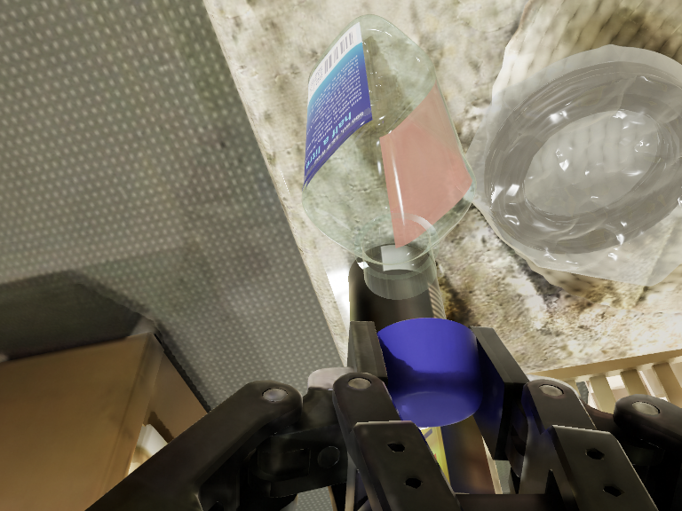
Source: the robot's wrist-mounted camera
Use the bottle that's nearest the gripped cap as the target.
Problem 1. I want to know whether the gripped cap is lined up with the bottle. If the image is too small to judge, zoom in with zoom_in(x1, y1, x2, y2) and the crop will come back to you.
zoom_in(270, 180, 580, 490)
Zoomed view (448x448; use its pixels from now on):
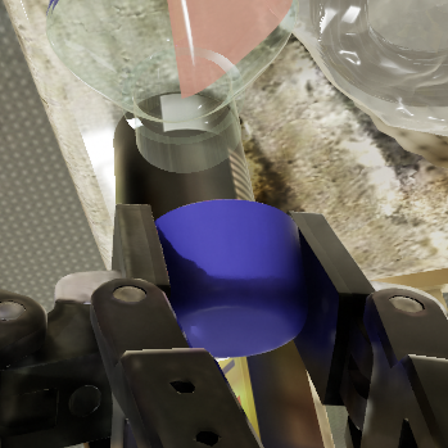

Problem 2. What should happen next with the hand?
Swing the gripped cap's back end 3.6° right and 9.7° to the near side, pivoting on its leading end. Shift the gripped cap 3.4 mm left and 5.9 mm to the far side. Then guide it straight on.
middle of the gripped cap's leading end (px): [220, 239]
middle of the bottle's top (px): [188, 136]
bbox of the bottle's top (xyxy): [136, 96, 241, 173]
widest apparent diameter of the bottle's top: 106 px
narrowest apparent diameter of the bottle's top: 76 px
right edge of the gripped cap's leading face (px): [299, 232]
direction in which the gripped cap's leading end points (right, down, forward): [0.01, -0.78, 0.63]
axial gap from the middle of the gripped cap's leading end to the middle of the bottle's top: 37.4 mm
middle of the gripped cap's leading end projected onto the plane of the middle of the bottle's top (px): [199, 116]
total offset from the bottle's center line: 6.8 mm
